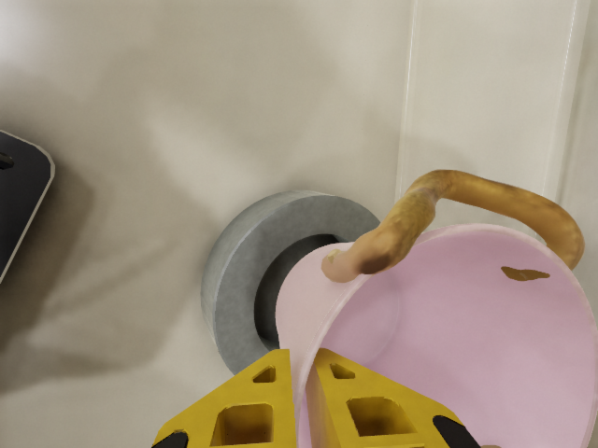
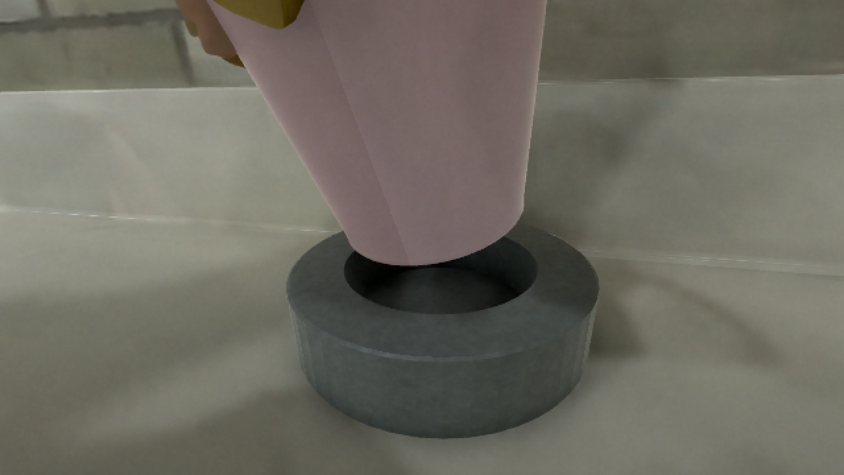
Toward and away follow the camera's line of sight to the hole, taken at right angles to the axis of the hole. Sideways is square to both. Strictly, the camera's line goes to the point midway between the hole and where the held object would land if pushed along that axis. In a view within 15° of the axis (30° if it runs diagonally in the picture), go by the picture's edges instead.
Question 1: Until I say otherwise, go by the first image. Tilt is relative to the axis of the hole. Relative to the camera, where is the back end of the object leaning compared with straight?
Toward the camera
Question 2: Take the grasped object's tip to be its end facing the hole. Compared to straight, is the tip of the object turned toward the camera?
No
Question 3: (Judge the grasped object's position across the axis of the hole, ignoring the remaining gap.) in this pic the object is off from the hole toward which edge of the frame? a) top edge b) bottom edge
a
